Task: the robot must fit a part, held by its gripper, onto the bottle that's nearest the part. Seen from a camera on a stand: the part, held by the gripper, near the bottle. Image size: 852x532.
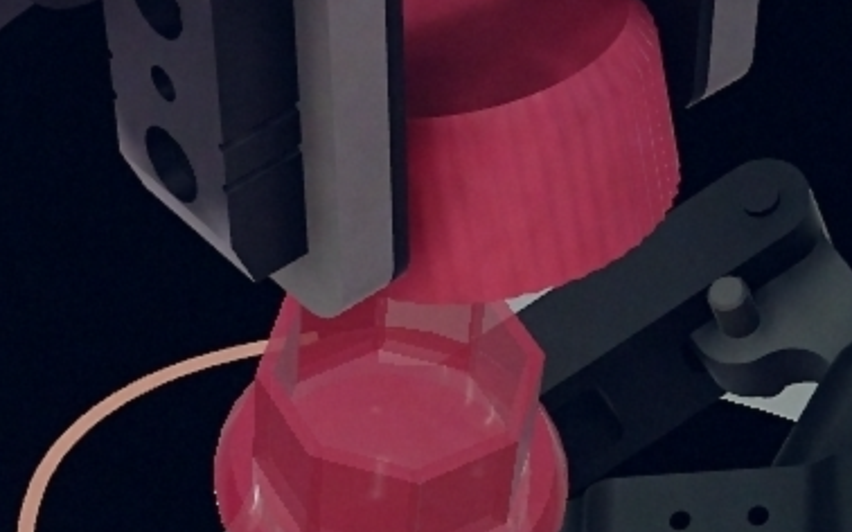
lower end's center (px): (493, 199)
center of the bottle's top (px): (401, 363)
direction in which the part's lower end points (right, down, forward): [0.21, 0.83, 0.52]

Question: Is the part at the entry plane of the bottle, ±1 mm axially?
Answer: no
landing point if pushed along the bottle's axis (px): (473, 360)
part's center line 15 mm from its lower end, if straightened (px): (508, 73)

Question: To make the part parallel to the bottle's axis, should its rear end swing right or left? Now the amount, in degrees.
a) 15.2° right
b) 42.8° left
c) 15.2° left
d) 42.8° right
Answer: a

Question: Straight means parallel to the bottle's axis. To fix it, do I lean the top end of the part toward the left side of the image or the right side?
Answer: Right side

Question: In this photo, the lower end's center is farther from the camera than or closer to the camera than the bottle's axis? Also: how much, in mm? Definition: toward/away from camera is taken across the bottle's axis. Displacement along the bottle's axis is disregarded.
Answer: farther, 1 mm

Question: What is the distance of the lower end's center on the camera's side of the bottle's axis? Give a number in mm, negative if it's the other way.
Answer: -1

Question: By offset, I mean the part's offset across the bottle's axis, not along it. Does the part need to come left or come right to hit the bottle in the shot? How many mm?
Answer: Left, 6 mm

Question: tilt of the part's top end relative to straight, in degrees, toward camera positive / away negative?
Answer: -16.8°

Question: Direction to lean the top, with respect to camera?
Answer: Toward the camera.
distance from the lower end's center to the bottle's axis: 6 mm
